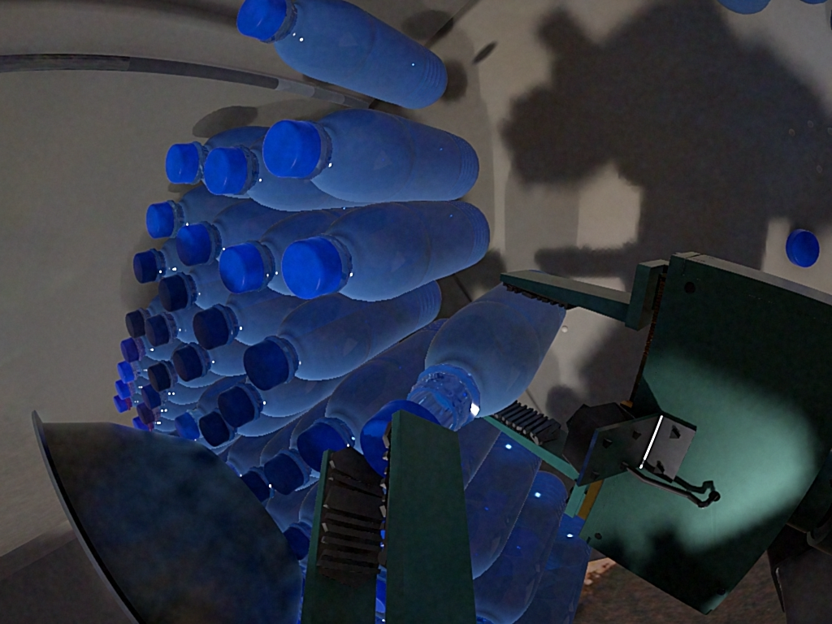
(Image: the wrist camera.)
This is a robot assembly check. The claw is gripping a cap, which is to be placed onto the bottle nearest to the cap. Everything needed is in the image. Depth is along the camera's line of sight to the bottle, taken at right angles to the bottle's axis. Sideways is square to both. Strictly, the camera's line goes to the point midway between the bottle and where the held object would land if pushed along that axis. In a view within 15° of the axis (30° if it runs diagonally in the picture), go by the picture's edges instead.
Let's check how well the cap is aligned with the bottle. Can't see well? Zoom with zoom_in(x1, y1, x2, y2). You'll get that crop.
zoom_in(370, 360, 510, 500)
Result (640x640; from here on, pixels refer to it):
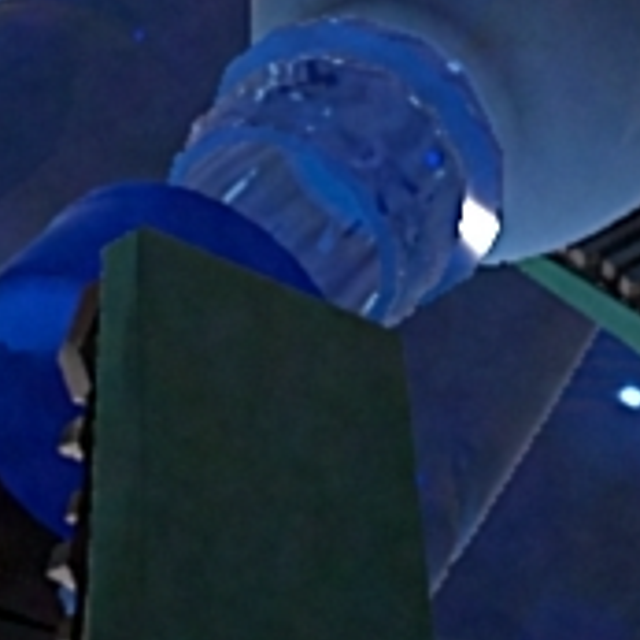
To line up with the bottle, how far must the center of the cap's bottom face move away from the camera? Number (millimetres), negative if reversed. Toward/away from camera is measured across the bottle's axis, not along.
3.5
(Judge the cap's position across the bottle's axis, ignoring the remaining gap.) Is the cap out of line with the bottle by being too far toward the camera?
Yes
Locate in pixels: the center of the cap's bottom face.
[188, 341]
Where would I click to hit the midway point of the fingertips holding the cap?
[74, 398]
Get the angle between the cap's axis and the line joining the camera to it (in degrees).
46 degrees
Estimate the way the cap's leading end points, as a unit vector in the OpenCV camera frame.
[0.49, -0.27, 0.83]
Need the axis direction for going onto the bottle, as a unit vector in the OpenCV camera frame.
[0.49, -0.26, 0.84]
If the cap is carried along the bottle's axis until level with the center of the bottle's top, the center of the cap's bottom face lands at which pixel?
[300, 227]
